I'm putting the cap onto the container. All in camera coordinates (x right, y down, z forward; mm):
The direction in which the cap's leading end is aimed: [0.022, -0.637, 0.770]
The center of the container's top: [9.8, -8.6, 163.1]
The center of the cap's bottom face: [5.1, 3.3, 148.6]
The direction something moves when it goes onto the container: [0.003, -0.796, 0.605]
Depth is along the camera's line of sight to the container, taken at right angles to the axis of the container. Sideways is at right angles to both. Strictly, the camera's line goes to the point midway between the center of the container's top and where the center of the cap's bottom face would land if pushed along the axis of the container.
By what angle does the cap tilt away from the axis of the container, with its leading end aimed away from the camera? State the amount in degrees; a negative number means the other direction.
13
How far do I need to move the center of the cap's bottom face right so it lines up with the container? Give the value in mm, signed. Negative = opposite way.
4.4
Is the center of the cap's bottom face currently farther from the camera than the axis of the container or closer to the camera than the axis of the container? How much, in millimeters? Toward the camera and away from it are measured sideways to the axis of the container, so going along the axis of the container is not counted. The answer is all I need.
4.5 mm closer
